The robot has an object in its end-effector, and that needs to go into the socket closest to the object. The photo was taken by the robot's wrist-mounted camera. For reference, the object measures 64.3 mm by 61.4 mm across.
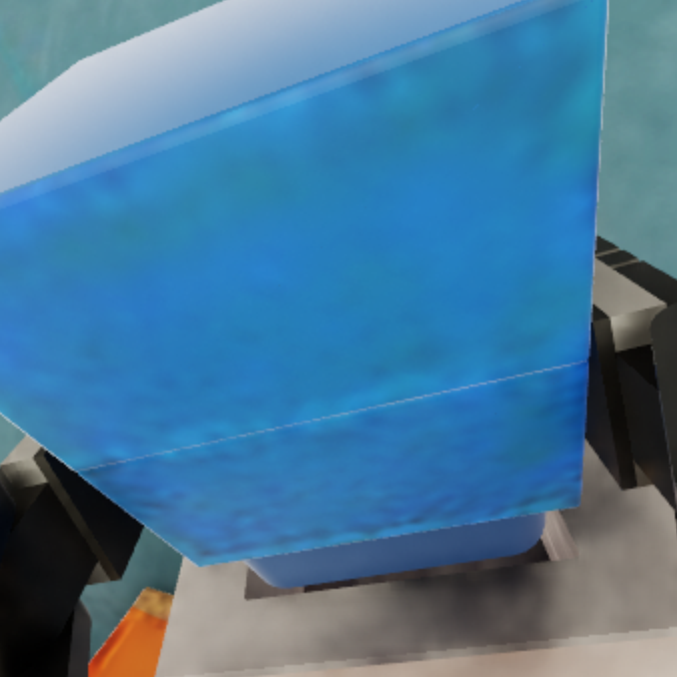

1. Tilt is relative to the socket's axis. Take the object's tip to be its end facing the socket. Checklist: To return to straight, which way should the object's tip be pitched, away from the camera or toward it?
The tip should be pitched 10° toward the camera.
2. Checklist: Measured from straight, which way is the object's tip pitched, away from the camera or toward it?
The tip is pitched 10° away from the camera.
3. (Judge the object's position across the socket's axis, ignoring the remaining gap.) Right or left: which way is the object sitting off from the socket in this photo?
left
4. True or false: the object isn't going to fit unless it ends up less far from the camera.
False
